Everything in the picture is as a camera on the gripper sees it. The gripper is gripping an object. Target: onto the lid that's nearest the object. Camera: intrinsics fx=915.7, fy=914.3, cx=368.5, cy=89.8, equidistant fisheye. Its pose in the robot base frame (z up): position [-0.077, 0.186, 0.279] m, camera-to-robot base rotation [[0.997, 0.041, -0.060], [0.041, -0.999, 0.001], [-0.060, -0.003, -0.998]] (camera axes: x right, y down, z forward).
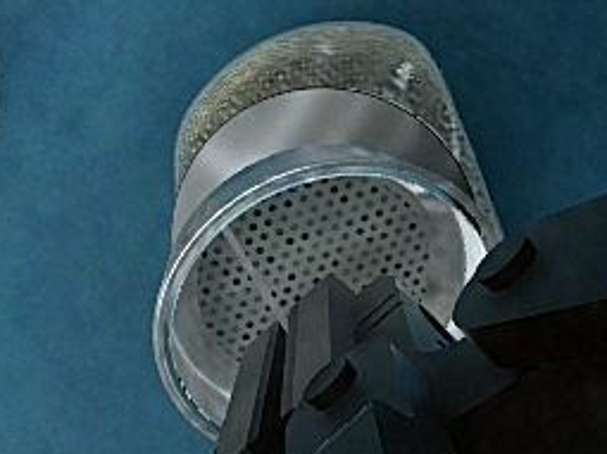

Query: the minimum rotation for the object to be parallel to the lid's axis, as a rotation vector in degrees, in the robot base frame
[-18, -21, 0]
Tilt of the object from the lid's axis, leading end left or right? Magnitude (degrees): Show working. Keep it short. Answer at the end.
Leading end at (315, 279)
10 mm back along its center line: (332, 314)
If it were straight, that would be at (307, 293)
The difference has a component of 23.6 px right
At about 7.07 px/mm, that's 23.6 / 7.07 = 3.3 mm
Its tail end leans asin(3.3 / 10) = 19° that way, so its leading end points left
Answer: left, 19°
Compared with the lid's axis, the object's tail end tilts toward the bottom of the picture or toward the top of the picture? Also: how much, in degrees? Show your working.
Leading end at (315, 279)
10 mm back along its center line: (332, 314)
If it were straight, that would be at (307, 293)
The difference has a component of 21.6 px toward the bottom of the picture
At about 6.86 px/mm, that's 21.6 / 6.86 = 3.1 mm
Its tail end leans asin(3.1 / 10) = 18° that way, so its leading end points toward the top of the picture
Answer: down, 18°
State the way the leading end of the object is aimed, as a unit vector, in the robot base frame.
[-0.35, 0.30, -0.89]
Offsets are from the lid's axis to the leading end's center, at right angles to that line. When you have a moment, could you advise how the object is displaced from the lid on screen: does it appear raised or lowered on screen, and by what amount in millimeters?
Raised, 2.3 mm
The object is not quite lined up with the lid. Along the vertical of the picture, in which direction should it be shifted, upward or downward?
Downward
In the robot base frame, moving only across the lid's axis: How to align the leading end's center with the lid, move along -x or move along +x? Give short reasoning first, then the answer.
Move right ≈ -4.1 mm, along [1.00, 0.04, 0.00]
Move toward the bottom of the picture ≈ 2.3 mm, along [0.04, -1.00, 0.00]
x: -4.1 × 1.0 + 2.3 × 0.04 = -4.0 mm
Answer: -x
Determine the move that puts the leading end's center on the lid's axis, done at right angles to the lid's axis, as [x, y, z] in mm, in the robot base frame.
[-4.0, -2.5, 0.0]
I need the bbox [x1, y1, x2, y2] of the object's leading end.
[170, 145, 452, 395]
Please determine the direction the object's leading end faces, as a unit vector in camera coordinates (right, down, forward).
[-0.28, -0.31, 0.91]
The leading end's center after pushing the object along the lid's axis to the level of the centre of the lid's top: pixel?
(343, 233)
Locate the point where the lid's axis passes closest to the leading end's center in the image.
(289, 293)
